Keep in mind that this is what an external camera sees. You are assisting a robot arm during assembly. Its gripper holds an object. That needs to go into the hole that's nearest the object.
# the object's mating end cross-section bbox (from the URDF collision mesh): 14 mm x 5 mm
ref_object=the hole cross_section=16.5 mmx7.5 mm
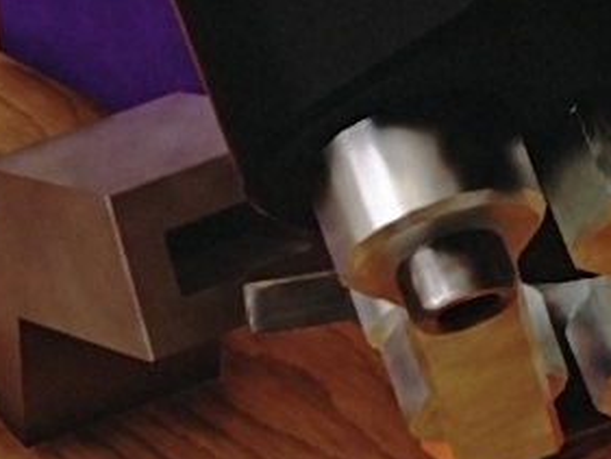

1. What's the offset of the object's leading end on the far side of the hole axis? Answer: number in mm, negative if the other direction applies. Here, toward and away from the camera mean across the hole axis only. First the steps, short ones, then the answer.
Leading end at (310, 297), hole at (239, 240)
Gap along the axis ≈ 25.4 mm
Pushed straight in, it lands at (203, 268)
Its miss has a component of 27.6 px toward the camera
Scale that way ≈ 8.28 px/mm
Offset = 27.6 / 8.28 = 3.3 mm
Answer: -3.3
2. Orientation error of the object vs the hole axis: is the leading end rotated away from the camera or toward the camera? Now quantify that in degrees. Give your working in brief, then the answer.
If it were straight, the object would be seen about 28° from end-on
It's seen about 18° from end-on
Its tail end leans 28 - 18 = 10° toward the camera, so its leading end points away from the camera
Answer: away, 10 deg
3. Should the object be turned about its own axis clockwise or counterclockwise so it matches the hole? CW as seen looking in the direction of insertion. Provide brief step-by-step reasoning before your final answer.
Across its leading end, its midline runs from (308, 273) to (313, 321)
Matched to the hole, that would run from (304, 274) to (316, 320)
So it's rolled about 9° clockwise
Answer: counterclockwise
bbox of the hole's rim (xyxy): [164, 183, 312, 297]
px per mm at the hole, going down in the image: 9.3
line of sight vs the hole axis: 27 deg
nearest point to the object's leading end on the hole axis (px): (348, 267)
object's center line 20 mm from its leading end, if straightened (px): (405, 323)
